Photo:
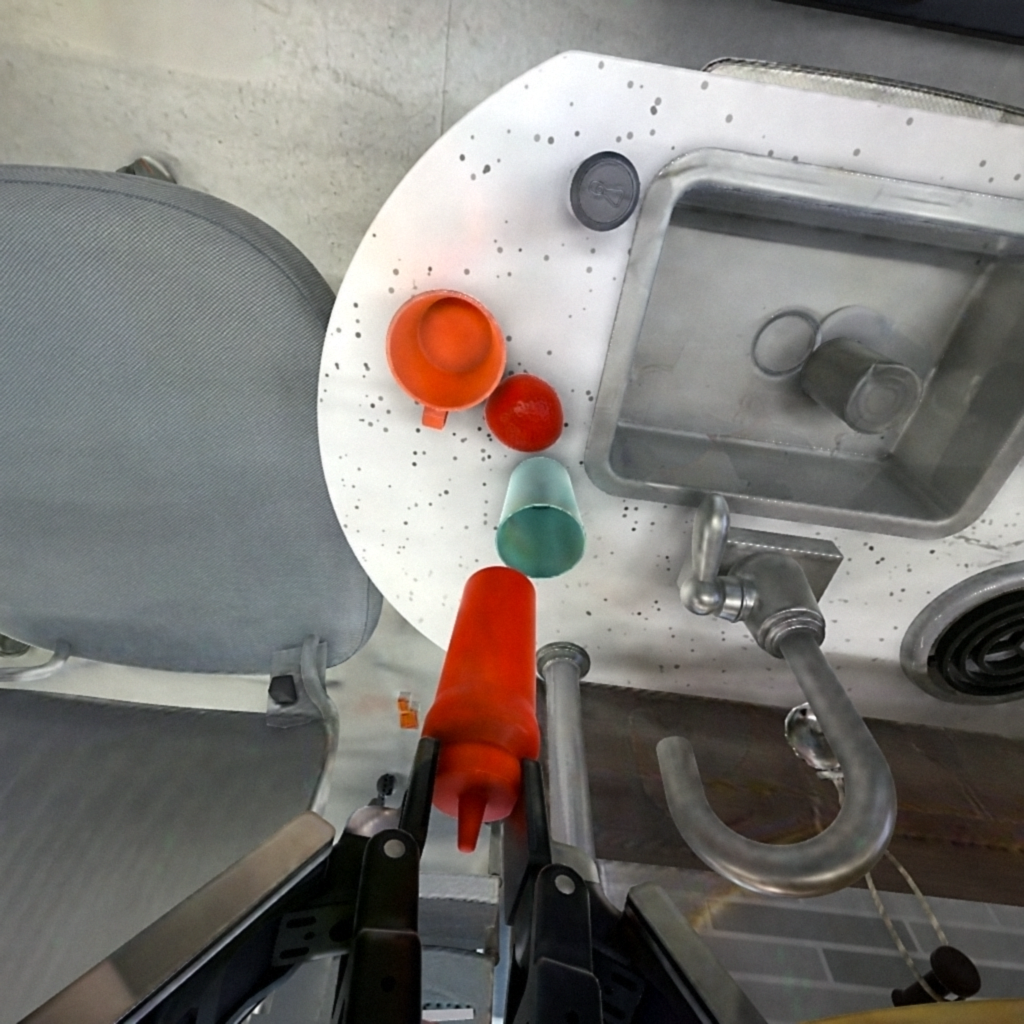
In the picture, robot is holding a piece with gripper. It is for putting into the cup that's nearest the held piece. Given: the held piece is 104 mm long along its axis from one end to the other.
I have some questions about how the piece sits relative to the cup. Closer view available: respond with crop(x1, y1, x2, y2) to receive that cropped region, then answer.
crop(180, 410, 710, 940)
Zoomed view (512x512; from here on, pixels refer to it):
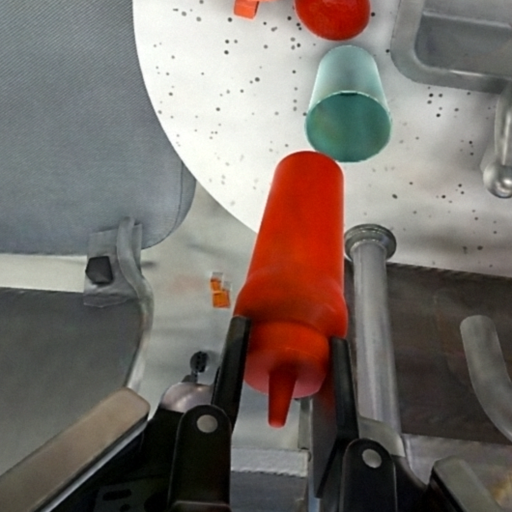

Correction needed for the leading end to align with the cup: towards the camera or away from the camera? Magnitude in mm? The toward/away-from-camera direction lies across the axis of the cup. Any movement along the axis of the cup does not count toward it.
away, 12 mm

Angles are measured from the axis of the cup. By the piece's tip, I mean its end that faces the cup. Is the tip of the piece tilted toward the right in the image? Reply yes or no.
yes

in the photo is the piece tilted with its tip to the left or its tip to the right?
right

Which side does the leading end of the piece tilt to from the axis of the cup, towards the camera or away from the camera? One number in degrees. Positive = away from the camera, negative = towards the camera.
-1

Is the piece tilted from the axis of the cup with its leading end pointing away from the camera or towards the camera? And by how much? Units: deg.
towards, 1°
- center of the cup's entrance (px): (348, 128)
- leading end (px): (309, 176)
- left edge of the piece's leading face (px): (274, 174)
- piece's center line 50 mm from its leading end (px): (297, 267)
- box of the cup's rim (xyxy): [306, 92, 390, 161]
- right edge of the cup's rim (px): (390, 130)
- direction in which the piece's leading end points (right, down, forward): [0.07, -0.53, 0.85]
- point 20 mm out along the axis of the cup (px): (348, 150)
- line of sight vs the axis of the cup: 34°
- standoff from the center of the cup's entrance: 56 mm
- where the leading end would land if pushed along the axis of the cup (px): (315, 109)
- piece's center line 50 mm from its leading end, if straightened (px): (301, 265)
